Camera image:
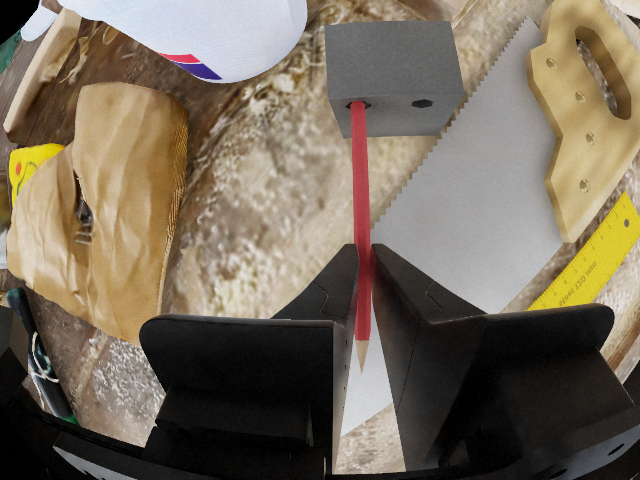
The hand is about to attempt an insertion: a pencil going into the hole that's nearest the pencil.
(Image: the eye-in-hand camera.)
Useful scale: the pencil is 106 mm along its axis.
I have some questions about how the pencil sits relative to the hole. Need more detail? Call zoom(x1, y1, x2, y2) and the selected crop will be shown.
zoom(300, 60, 400, 160)
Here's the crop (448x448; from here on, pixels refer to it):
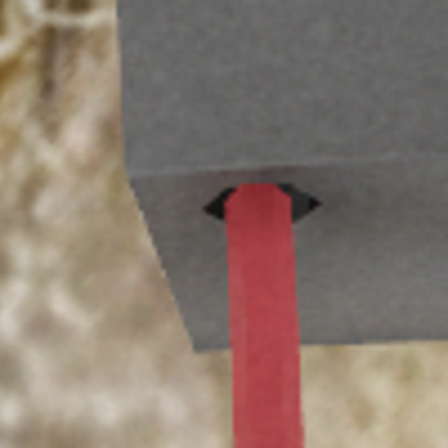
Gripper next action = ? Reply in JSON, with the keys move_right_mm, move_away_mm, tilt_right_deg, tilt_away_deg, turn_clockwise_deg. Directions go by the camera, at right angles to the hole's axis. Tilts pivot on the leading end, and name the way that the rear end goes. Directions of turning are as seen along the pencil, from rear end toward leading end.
{"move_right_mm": 0.3, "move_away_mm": 3.3, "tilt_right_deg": 1, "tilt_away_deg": 11, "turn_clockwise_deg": 0}
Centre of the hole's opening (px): (261, 206)
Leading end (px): (257, 199)
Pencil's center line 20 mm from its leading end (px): (266, 392)
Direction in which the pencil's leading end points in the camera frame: [0.00, -0.99, 0.15]
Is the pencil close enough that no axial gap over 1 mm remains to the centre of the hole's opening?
Yes
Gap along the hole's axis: 0.6 mm
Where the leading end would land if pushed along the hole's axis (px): (257, 193)
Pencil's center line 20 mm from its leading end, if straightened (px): (270, 406)
